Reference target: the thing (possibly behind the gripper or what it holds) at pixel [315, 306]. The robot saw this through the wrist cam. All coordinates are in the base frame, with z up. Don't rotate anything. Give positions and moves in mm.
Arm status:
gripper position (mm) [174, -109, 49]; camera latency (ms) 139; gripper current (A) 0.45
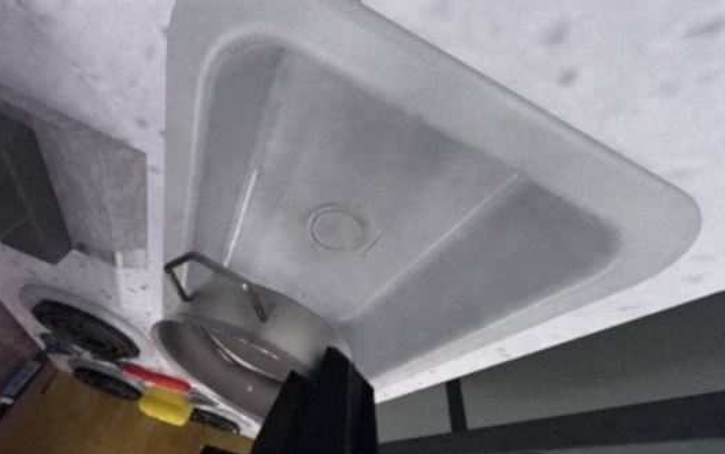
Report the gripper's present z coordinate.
49 mm
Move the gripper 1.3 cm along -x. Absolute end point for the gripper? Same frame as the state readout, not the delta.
[161, -109, 49]
